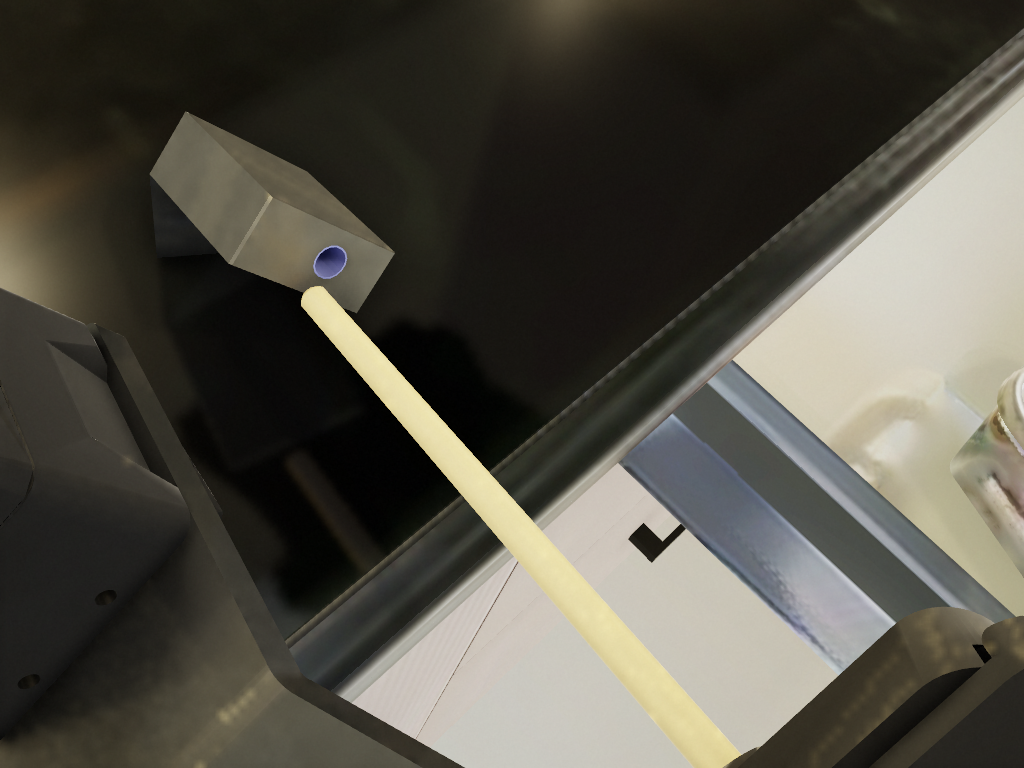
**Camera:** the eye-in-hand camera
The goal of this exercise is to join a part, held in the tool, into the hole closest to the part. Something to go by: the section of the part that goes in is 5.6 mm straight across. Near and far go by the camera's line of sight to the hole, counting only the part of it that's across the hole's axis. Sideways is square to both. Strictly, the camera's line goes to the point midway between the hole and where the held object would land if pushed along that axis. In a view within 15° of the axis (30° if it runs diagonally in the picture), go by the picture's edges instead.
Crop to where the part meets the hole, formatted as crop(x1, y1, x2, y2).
crop(190, 180, 400, 390)
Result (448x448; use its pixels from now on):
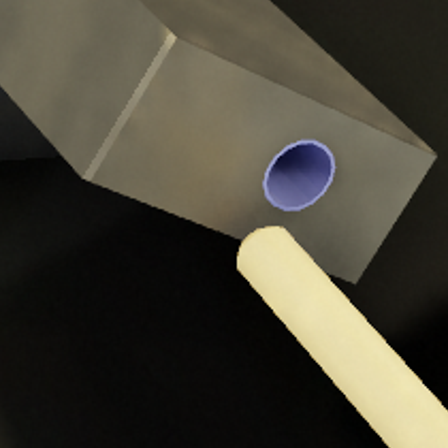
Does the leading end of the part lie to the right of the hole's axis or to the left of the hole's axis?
left
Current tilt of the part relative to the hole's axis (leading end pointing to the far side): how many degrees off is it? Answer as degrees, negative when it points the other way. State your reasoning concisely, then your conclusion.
If it were straight, the part would be seen about 42° from end-on
It's seen about 60° from end-on
Its tail end leans 60 - 42 = 18° to the far side, so its leading end points to the near side
Answer: -18
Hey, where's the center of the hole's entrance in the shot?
(299, 175)
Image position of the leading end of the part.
(255, 242)
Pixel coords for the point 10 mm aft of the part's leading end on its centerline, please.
(323, 319)
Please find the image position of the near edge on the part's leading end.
(243, 231)
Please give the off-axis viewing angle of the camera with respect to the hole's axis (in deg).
41
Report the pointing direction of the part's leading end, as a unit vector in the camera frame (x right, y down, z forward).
[-0.64, -0.69, 0.34]
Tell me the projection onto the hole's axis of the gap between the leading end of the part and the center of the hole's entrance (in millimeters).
2.8
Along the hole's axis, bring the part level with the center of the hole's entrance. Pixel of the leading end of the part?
(240, 226)
